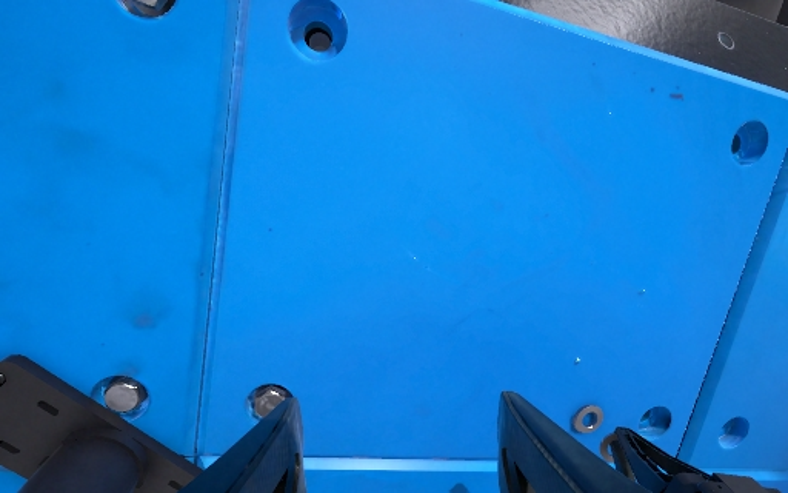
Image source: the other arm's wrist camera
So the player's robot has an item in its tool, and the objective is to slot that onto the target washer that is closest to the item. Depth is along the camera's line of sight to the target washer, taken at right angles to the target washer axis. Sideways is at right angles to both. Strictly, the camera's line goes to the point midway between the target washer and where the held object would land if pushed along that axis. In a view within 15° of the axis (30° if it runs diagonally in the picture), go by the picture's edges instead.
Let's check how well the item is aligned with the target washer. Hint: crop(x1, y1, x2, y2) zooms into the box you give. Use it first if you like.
crop(520, 333, 680, 493)
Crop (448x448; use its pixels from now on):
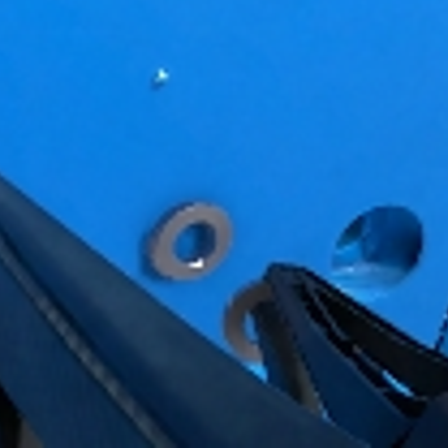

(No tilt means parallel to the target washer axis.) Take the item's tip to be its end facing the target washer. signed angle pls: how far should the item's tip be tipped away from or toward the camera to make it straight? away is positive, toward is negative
-10°
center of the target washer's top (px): (195, 243)
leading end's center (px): (267, 318)
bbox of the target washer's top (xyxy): [157, 206, 233, 281]
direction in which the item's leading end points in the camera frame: [-0.02, -0.15, 0.99]
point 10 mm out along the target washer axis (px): (215, 263)
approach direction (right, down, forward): [-0.19, -0.21, 0.96]
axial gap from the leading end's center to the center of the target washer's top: 33.9 mm
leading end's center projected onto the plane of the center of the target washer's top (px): (194, 248)
